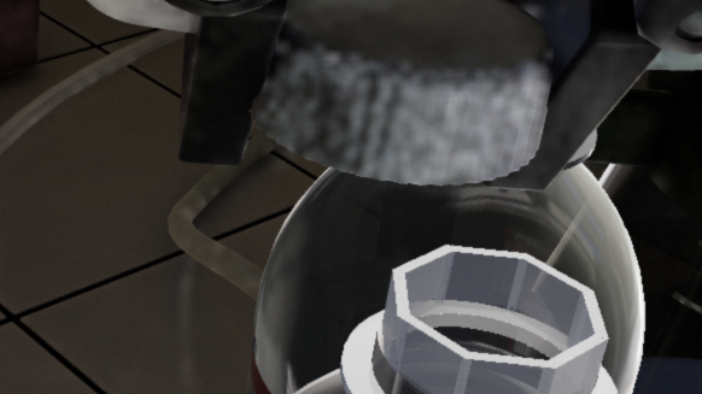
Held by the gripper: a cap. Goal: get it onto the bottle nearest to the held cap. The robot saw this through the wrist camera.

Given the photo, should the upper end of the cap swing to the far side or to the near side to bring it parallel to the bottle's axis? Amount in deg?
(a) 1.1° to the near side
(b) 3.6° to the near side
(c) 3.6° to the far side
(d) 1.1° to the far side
b
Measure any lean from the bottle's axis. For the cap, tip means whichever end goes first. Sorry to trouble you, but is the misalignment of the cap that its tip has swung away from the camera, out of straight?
No
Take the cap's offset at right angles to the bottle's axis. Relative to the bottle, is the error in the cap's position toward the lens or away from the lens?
Toward the lens
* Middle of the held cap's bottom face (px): (390, 121)
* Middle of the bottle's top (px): (497, 302)
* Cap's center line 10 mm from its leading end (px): (407, 29)
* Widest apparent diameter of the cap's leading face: 295 px
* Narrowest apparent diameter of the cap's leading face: 115 px
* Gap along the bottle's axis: 22.1 mm
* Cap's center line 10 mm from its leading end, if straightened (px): (407, 31)
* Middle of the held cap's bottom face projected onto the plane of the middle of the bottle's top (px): (358, 297)
